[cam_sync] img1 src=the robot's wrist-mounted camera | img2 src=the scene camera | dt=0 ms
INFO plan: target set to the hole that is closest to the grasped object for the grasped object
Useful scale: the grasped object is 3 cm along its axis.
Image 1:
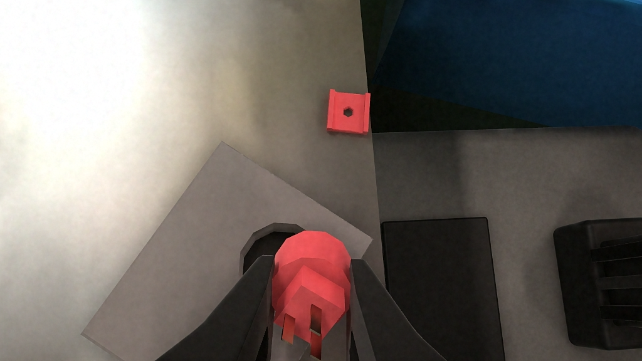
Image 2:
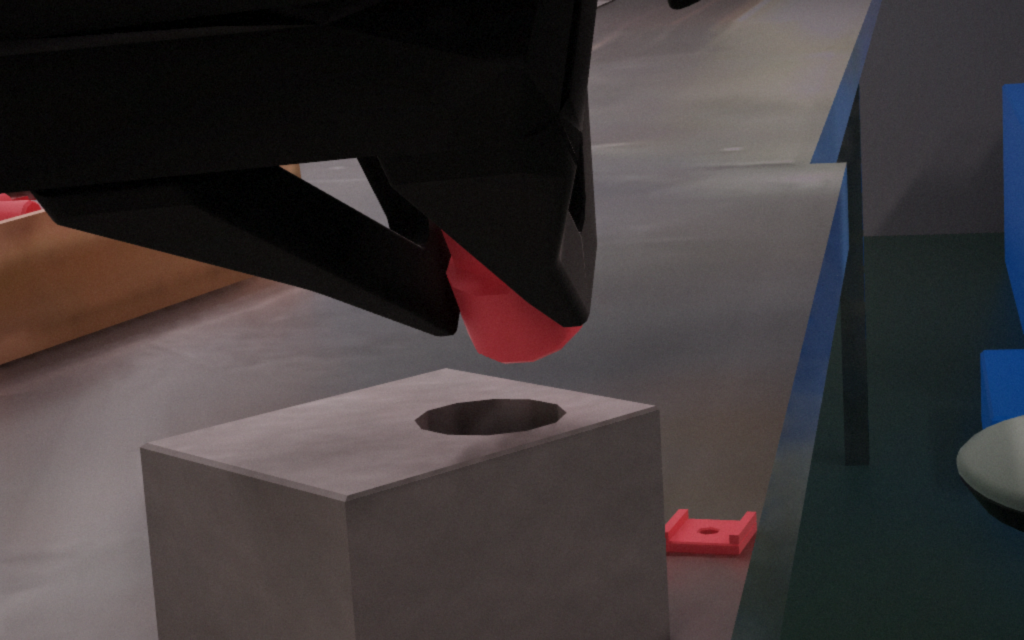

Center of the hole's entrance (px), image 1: (282, 265)
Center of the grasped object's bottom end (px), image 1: (313, 263)
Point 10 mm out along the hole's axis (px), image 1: (282, 262)
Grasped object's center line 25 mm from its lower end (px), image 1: (308, 327)
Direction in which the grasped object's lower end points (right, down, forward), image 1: [0.02, -0.33, 0.95]
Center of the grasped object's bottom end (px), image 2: (529, 324)
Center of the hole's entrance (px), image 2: (490, 416)
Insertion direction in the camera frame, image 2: [0.06, 0.98, 0.19]
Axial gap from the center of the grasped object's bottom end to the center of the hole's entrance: 1.4 cm
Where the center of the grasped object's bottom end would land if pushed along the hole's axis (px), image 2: (535, 417)
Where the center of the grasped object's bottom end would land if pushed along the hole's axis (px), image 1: (309, 267)
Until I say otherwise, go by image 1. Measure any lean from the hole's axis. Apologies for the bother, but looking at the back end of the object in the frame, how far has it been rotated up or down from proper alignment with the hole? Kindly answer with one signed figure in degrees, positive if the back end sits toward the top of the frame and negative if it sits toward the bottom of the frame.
-32°
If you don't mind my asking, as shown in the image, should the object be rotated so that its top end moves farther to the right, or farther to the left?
Its top end should move 5° farther to the right.
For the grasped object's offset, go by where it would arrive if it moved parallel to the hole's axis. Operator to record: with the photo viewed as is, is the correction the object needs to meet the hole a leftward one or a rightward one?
Leftward
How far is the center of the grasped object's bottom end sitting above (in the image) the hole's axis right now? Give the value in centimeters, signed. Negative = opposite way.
0.0
